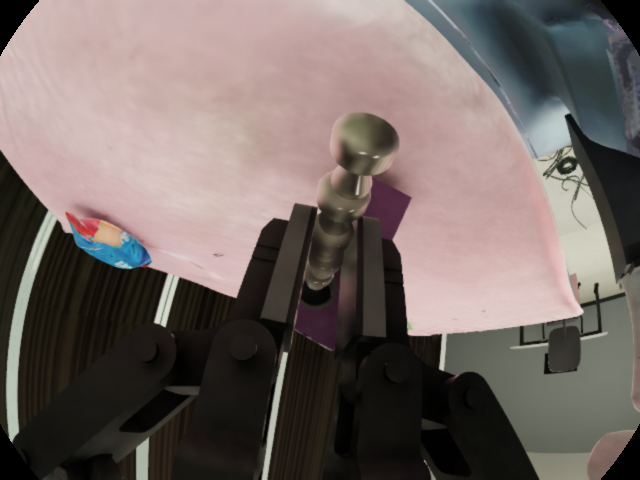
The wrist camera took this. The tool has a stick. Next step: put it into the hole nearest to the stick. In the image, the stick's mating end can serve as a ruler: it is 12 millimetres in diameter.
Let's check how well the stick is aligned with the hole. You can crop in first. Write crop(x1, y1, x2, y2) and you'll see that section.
crop(260, 220, 360, 320)
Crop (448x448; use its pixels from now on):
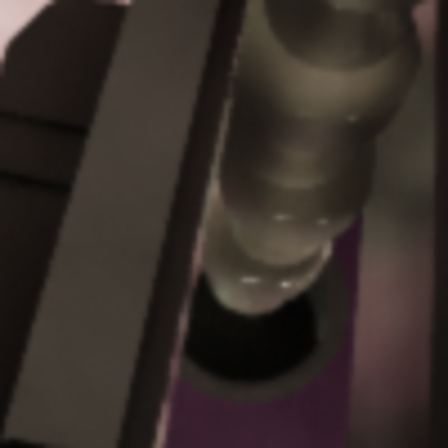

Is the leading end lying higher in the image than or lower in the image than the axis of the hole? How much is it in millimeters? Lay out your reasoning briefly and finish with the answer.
Leading end at x=250, y=276, hole at x=247, y=302
Gap along the axis ≈ 10.3 mm
Pushed straight in, it lands at x=247, y=300
Its miss has a component of 1.9 px toward the top of the picture
Scale that way ≈ 9.02 px/mm
Offset = 1.9 / 9.02 = 0.2 mm
Final answer: higher, 0.2 mm

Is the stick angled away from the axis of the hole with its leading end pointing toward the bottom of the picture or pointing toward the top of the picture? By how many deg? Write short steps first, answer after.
Leading end at x=250, y=276
50 mm back along its center line: x=328, y=27
If it were straight, that would be at x=276, y=62
The difference has a component of 37.8 px toward the top of the picture
At about 15.4 px/mm, that's 37.8 / 15.4 = 2.5 mm
Its tail end leans asin(2.5 / 50) = 3° that way, so its leading end points toward the bottom of the picture
Final answer: down, 3°

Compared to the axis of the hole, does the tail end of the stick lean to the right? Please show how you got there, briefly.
Leading end at x=250, y=276
50 mm back along its center line: x=328, y=27
If it were straight, that would be at x=276, y=62
The difference has a component of 53.1 px to the right
At about 17.08 px/mm, that's 53.1 / 17.08 = 3.1 mm
Its tail end leans asin(3.1 / 50) = 4° that way, so its leading end points to the left
Final answer: yes
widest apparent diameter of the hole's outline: 164 px
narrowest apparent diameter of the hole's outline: 158 px
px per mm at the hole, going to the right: 9.3
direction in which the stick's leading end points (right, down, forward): [-0.11, 0.44, 0.89]
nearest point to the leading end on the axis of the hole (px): x=250, y=278
